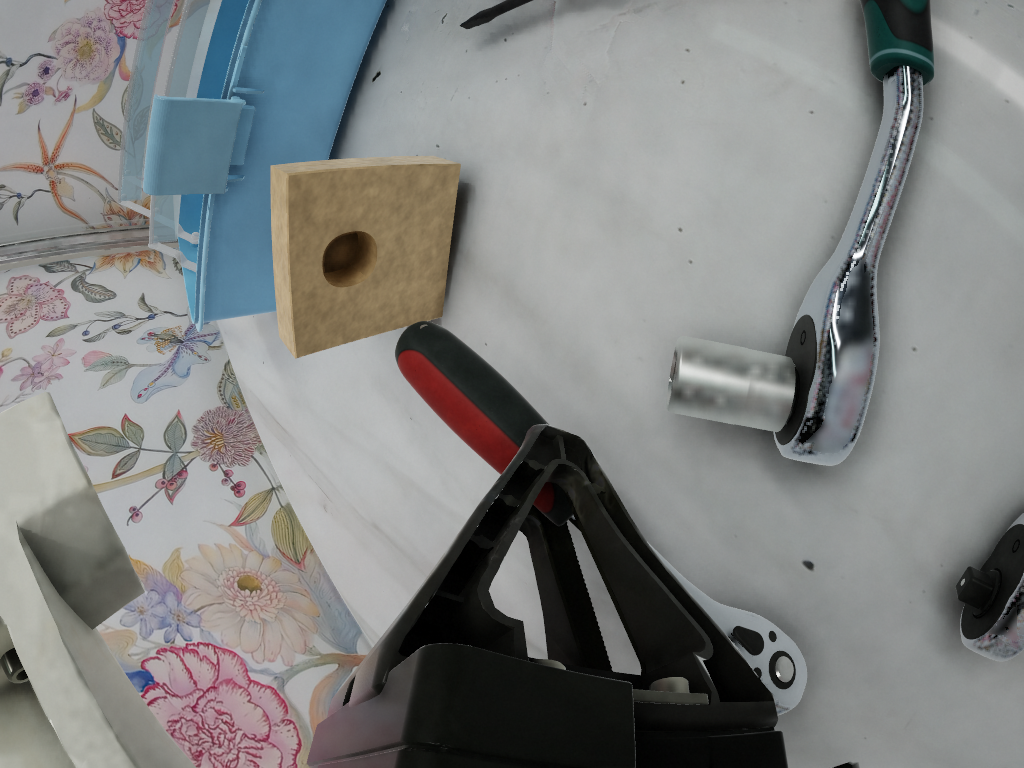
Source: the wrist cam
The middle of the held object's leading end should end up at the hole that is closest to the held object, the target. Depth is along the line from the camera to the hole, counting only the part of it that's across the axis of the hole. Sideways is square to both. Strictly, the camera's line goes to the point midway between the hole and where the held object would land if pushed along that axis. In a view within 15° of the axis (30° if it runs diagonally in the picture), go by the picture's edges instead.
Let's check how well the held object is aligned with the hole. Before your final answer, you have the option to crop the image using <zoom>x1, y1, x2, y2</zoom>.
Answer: <zoom>320, 230, 630, 540</zoom>
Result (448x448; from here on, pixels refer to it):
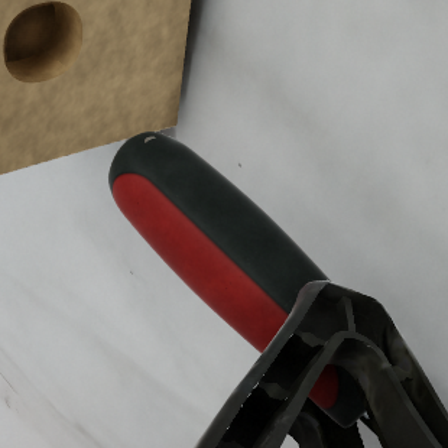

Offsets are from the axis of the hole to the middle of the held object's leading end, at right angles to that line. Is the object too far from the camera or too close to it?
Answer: Too far from the camera, by 10.6 mm.

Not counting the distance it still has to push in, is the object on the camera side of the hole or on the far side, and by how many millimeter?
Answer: On the far side, 10.6 mm.

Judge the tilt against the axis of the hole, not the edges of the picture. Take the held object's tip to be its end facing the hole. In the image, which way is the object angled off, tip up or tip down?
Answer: Tip up

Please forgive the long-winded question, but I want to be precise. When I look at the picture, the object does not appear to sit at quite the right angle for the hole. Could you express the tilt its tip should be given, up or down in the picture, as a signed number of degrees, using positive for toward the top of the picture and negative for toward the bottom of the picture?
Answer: -6°

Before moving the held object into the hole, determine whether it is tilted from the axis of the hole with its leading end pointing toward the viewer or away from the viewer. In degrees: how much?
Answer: toward, 16 degrees

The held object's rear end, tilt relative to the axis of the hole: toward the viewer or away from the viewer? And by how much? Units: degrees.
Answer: away, 16 degrees

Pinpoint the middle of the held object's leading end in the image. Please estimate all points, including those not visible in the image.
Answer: (128, 152)

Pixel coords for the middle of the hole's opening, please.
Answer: (44, 42)

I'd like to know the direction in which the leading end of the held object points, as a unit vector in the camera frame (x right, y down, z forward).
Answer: [-0.69, -0.66, 0.29]

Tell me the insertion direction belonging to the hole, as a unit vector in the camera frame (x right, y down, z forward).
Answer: [-0.68, -0.51, 0.53]

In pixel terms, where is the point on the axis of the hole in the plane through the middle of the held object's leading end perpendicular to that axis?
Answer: (119, 98)

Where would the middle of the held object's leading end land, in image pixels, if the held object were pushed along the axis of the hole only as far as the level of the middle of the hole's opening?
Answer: (53, 90)
